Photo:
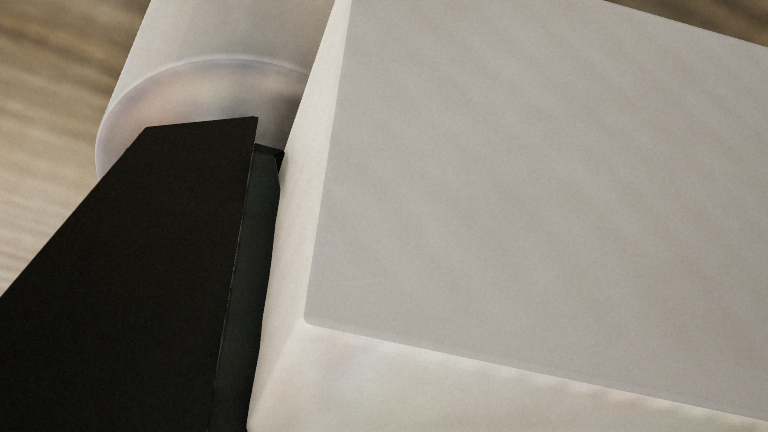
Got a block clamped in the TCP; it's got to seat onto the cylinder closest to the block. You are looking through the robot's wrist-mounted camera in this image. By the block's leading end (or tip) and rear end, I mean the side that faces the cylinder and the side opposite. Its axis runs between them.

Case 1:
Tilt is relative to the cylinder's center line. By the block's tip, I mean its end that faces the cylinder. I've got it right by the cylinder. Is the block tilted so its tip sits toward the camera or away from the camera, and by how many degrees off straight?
Tip toward the camera, 9°

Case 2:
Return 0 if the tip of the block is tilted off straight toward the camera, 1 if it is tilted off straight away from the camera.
0

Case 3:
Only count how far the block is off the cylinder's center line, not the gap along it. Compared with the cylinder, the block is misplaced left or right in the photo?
Right

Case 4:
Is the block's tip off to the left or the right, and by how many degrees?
The right, 2°

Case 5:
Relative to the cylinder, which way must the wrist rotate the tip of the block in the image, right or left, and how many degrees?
Left, 2 degrees
